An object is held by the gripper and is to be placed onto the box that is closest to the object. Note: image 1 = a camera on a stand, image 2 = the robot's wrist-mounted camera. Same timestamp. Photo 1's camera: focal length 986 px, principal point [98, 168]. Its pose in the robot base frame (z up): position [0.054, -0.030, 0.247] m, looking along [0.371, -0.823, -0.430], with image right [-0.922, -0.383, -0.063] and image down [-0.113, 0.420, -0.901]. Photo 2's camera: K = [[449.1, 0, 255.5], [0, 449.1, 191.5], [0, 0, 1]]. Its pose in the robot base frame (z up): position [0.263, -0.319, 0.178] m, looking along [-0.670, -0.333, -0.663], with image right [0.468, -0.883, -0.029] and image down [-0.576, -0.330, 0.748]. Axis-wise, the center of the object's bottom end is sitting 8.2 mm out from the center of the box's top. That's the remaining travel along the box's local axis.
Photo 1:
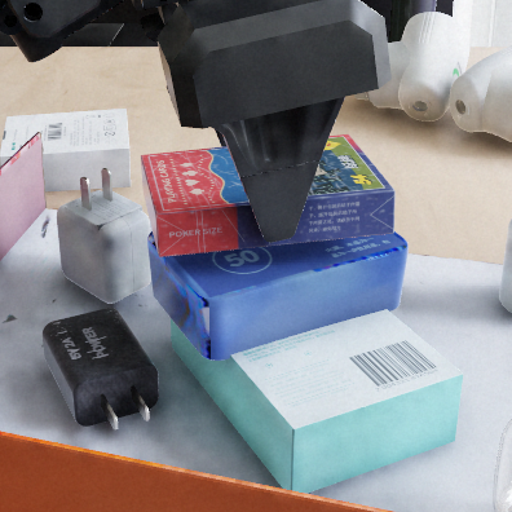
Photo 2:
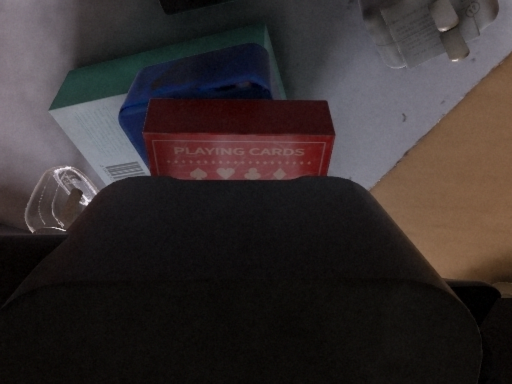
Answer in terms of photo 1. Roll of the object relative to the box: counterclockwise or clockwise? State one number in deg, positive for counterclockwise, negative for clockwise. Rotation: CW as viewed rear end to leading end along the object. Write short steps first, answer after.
Across its leading end, its midline runs from [150, 223] to [370, 201]
Matched to the box, that would run from [159, 238] to [355, 189]
So it's rolled about 17° clockwise
So: -17
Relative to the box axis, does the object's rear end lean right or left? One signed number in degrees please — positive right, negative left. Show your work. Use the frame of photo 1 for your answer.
Leading end at [260, 212]
10 mm back along its center line: [260, 190]
If it were straight, that would be at [260, 190]
The difference has a component of 0.8 px left
At about 2.56 px/mm, that's 0.8 / 2.56 = 0.3 mm
Its rear end leans asin(0.3 / 10) = 2° that way, so its leading end points right
So: -2
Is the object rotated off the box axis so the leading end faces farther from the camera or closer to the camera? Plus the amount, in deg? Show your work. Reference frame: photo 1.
If it were straight, the object would be seen about 62° from end-on
It's seen about 65° from end-on
Its rear end leans 65 - 62 = 3° farther from the camera, so its leading end points closer to the camera
So: closer, 3°
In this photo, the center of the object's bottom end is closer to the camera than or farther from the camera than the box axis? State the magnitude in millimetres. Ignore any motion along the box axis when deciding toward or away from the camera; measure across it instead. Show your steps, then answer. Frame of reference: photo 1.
Photo 1: leading end at [260, 212], box at [274, 237]
Photo 2: leading end at [238, 189], box at [225, 181]
Let g be the gap along the axis, d the offset away from photo 1's camera, and s the offset to the right in photo 1
s ≈ -5.8 mm
In photo 1 it looks 9.6 mm out along the axis: 0.87 g + 0.5 d = 9.6
In photo 2 it looks 5.8 mm across the axis (right is positive): 0.99 d - 0.13 s = 5.8
Solving: g = 8.1 mm, d = 5.1 mm
So: farther, 5.1 mm
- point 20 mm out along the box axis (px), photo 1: [275, 192]
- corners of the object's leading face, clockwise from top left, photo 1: [143, 194], [348, 173], [394, 234], [158, 257]
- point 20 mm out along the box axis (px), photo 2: [221, 218]
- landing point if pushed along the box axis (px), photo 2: [239, 174]
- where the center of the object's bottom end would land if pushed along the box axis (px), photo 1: [260, 230]
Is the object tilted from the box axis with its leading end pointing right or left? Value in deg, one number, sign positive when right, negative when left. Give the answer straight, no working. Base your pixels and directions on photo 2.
-3
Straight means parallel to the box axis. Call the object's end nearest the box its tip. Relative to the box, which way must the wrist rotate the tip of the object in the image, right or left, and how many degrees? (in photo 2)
Right, 3 degrees
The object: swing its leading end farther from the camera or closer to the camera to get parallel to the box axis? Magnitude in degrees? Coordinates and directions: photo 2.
closer, 1°
